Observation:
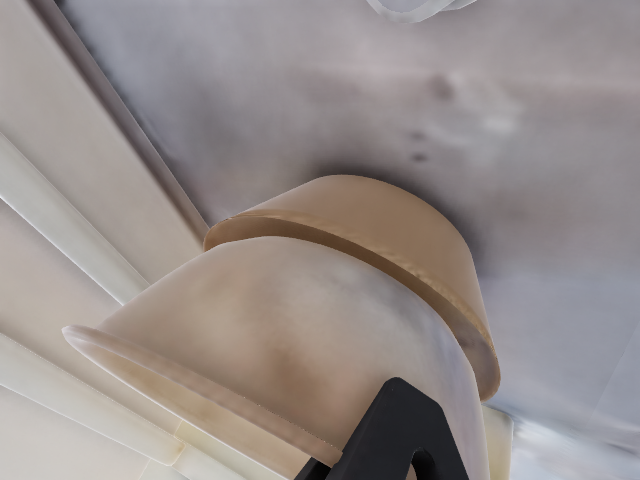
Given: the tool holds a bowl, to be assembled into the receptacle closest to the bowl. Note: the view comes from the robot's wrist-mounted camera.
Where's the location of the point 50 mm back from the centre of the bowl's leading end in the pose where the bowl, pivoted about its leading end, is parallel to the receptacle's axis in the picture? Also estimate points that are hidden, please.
(273, 437)
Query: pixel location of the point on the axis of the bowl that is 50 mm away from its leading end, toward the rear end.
(276, 439)
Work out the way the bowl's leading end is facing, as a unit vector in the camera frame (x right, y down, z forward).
[0.43, -0.74, 0.52]
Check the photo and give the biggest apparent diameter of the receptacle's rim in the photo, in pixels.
320 px
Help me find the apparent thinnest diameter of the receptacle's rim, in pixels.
125 px
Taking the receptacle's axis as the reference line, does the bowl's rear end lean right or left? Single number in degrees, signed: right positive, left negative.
1
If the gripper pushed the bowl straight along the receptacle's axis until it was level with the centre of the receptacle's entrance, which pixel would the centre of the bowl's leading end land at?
(338, 311)
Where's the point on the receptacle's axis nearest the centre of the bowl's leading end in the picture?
(333, 329)
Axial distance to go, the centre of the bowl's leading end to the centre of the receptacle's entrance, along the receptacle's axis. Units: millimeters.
3.0 mm
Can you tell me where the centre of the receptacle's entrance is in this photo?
(336, 323)
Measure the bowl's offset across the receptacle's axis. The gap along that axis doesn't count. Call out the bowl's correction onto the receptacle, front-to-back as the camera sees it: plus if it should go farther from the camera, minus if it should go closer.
+12.8 mm
